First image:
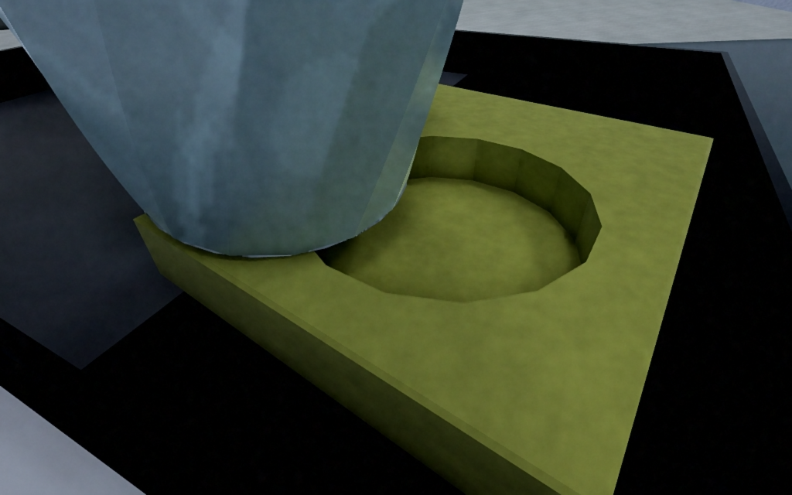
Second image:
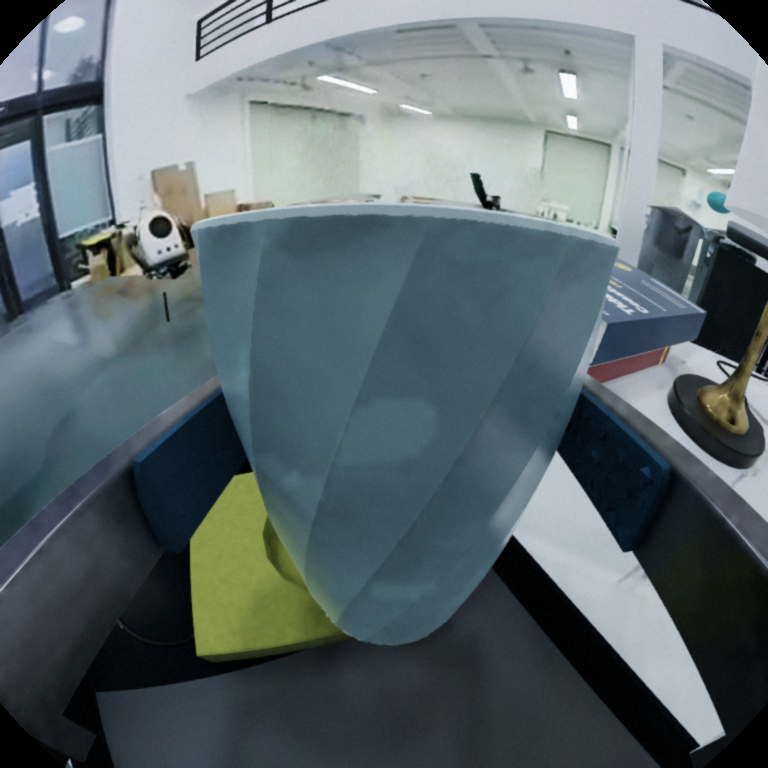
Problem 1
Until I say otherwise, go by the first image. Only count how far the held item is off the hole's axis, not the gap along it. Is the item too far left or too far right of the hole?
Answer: left
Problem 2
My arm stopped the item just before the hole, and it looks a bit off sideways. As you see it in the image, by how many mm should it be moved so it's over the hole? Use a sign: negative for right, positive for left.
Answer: -35.6 mm
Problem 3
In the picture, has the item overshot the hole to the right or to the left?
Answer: It has overshot to the left.
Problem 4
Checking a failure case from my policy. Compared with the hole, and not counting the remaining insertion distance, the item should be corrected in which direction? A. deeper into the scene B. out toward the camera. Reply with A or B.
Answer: B
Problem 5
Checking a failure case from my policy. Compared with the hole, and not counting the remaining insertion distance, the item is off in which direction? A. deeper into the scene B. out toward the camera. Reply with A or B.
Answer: A
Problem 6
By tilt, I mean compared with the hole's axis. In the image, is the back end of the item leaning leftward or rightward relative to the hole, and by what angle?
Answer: Rightward, 4°
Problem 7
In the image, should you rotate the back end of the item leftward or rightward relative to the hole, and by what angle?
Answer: Leftward, 4°
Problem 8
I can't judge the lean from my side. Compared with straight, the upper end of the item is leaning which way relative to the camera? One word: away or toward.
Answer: toward
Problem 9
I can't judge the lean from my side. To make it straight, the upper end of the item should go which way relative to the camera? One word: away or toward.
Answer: away
